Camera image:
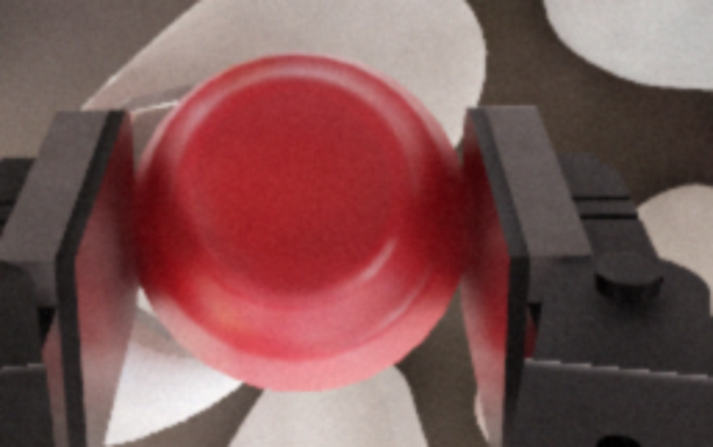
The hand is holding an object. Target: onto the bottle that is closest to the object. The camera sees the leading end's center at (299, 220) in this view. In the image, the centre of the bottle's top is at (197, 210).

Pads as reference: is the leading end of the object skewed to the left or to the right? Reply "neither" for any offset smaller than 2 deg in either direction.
neither

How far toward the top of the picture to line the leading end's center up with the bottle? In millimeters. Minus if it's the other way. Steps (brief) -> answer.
Leading end at (299, 220), bottle at (197, 210)
Gap along the axis ≈ 6.4 mm
Pushed straight on, it lands at (300, 215)
Its miss has a component of 5.5 px toward the bottom of the picture
Scale that way ≈ 9.36 px/mm
Offset = 5.5 / 9.36 = 0.6 mm
So: 0.6

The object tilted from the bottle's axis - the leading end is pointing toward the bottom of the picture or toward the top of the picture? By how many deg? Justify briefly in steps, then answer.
Leading end at (299, 220)
20 mm back along its center line: (295, 199)
If it were straight, that would be at (298, 237)
The difference has a component of 37.4 px toward the top of the picture
At about 11.02 px/mm, that's 37.4 / 11.02 = 3.4 mm
Its rear end leans asin(3.4 / 20) = 10° that way, so its leading end points toward the bottom of the picture
So: down, 10 deg

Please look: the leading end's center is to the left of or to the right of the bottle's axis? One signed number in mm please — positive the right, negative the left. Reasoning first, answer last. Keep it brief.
Leading end at (299, 220), bottle at (197, 210)
Gap along the axis ≈ 6.4 mm
Pushed straight on, it lands at (300, 215)
Its miss has a component of 102.8 px to the right
Scale that way ≈ 9.37 px/mm
Offset = 102.8 / 9.37 = 11.0 mm
So: 11.0

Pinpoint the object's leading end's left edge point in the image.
(129, 220)

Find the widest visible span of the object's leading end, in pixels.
341 px

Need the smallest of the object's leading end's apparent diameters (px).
336 px

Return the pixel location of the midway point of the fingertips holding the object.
(297, 222)

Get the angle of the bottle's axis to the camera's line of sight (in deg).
6 deg

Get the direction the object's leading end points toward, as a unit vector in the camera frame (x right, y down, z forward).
[0.00, 0.14, 0.99]

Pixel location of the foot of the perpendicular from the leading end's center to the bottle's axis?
(193, 214)
